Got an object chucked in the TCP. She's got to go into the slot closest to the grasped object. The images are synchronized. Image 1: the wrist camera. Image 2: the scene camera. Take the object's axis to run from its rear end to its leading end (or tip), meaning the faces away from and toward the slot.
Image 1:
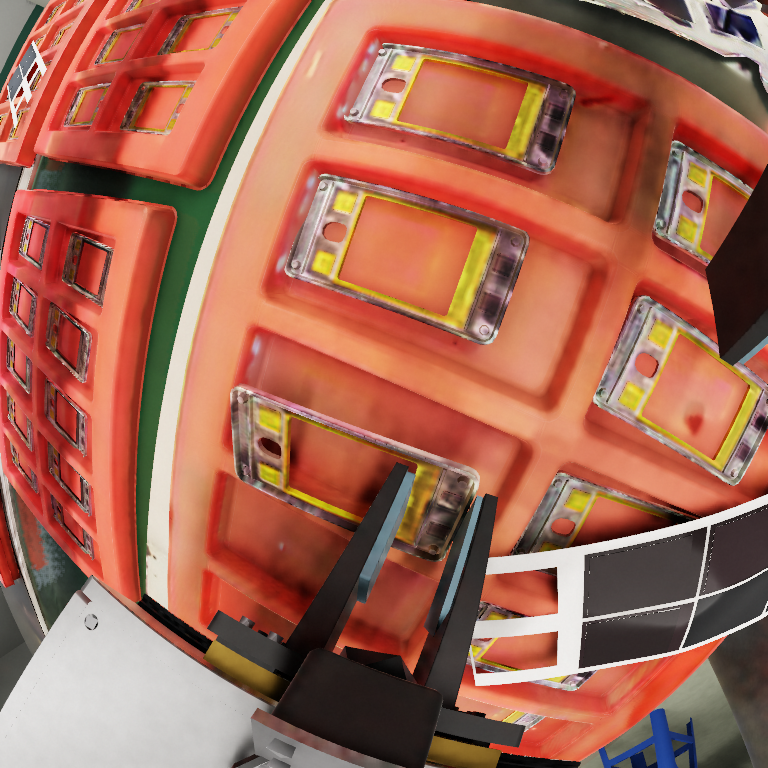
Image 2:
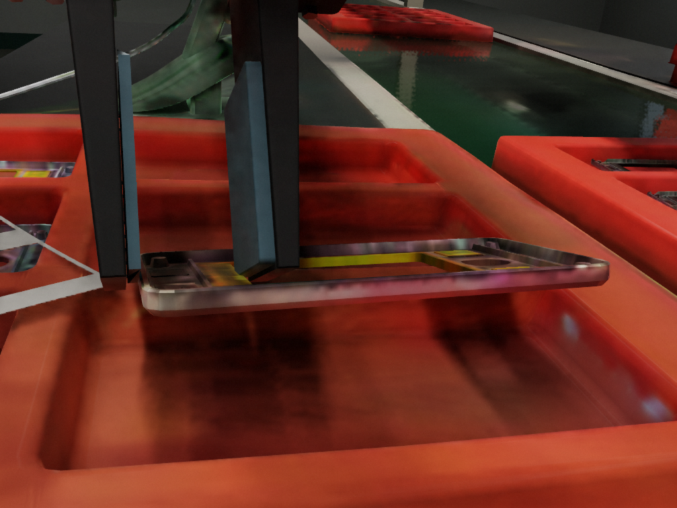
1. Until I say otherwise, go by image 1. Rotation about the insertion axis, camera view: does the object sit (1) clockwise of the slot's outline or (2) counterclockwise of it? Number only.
2
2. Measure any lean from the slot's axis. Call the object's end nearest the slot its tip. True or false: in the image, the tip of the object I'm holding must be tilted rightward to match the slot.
False
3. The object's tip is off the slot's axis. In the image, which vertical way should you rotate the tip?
Down
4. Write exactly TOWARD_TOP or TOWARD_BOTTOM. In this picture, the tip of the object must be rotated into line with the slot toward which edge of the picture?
TOWARD_BOTTOM
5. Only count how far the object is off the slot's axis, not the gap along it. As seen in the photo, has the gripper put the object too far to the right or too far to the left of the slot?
It has put it too far to the left.
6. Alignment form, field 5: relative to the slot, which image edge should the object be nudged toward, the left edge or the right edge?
Right edge
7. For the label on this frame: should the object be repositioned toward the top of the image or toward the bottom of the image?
Top
